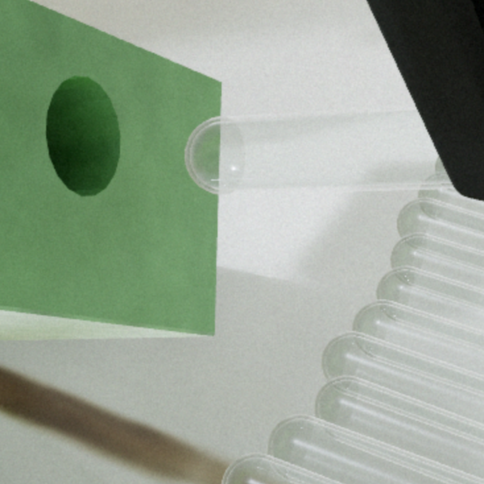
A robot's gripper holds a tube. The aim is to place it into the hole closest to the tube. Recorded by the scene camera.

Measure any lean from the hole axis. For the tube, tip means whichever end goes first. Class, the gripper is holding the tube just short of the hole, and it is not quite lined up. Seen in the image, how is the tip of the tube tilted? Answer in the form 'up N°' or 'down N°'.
up 2°
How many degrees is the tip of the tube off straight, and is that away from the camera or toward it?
2°, away from the camera
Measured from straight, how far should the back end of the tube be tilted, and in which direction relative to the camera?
2°, away from the camera
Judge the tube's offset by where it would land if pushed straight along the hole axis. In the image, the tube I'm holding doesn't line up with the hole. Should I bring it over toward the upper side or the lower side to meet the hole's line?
upper
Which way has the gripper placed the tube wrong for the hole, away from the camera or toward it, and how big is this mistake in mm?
Away from the camera, 11.1 mm.
